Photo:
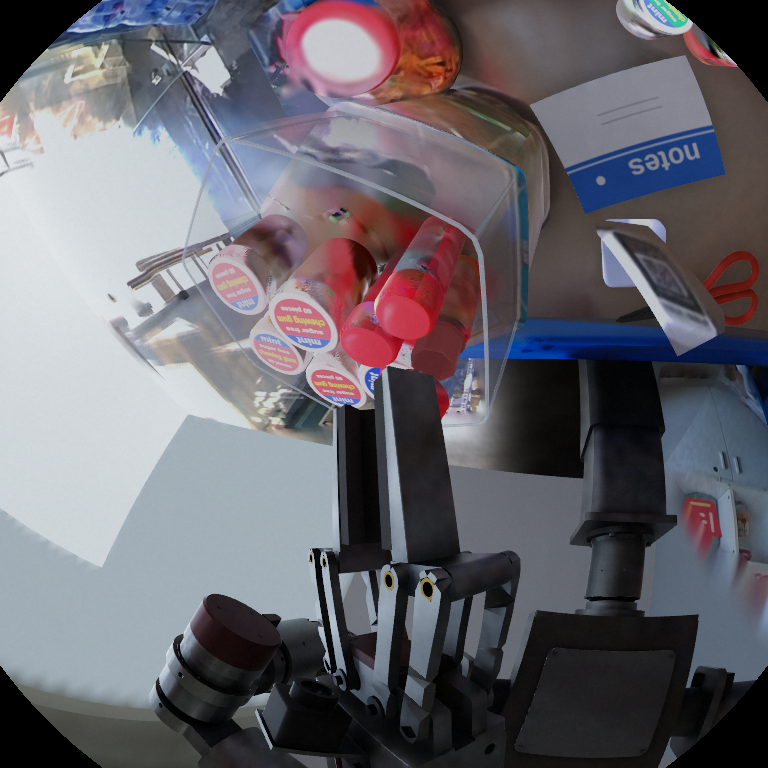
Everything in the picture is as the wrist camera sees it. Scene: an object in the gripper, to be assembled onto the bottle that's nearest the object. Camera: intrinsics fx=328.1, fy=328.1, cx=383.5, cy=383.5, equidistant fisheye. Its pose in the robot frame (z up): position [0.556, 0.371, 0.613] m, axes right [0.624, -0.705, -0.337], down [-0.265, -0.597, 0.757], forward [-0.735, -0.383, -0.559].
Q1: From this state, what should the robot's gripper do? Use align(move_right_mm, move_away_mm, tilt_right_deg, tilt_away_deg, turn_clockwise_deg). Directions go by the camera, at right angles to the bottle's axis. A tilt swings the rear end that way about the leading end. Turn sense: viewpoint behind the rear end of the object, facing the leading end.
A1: align(0.9, -2.1, 11, 7, 0)
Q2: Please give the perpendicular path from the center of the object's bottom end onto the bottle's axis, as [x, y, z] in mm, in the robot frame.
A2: [2.2, 0.5, 0.0]
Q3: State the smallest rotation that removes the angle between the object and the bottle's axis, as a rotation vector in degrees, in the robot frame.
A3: [13, 1, 0]
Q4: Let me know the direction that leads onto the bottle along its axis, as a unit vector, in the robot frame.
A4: [0.00, 0.00, -1.00]
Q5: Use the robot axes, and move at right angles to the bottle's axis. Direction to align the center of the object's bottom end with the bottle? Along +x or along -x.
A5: +x
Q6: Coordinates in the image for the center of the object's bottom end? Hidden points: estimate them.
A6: (420, 393)
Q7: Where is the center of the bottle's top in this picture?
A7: (432, 364)
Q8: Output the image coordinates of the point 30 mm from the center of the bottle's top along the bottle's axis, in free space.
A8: (415, 414)
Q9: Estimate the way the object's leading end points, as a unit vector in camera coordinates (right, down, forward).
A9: [0.50, -0.61, 0.61]
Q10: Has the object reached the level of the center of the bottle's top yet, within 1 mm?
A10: No
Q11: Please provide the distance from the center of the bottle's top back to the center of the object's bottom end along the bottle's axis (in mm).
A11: 17
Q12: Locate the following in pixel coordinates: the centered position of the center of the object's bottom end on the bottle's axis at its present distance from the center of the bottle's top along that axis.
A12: (423, 391)
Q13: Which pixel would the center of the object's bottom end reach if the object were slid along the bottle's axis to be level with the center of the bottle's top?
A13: (429, 366)
